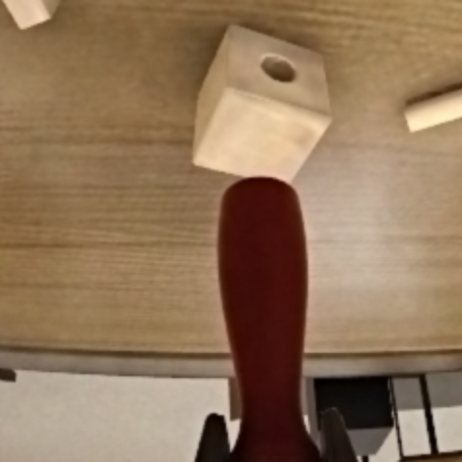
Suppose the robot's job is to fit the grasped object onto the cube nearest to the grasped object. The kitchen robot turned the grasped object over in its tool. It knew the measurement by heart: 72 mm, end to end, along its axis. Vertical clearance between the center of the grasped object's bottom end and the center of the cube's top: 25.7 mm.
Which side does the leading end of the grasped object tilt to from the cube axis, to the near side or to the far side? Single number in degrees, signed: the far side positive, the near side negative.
1

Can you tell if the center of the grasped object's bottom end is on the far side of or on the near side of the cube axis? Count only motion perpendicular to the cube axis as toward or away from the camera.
Near side

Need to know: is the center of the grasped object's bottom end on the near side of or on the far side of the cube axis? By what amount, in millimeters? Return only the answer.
7.6 mm to the near side

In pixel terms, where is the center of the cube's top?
(259, 144)

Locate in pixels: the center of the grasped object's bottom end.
(259, 201)

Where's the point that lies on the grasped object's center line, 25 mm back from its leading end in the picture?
(263, 297)

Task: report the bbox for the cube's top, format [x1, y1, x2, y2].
[190, 88, 333, 190]

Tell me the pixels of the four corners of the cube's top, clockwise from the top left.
(225, 88), (333, 121), (287, 190), (190, 165)

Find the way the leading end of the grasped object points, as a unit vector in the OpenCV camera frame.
[-0.10, -0.79, 0.60]

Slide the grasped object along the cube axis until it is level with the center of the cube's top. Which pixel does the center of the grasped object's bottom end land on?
(259, 122)

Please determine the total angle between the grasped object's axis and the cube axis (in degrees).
1
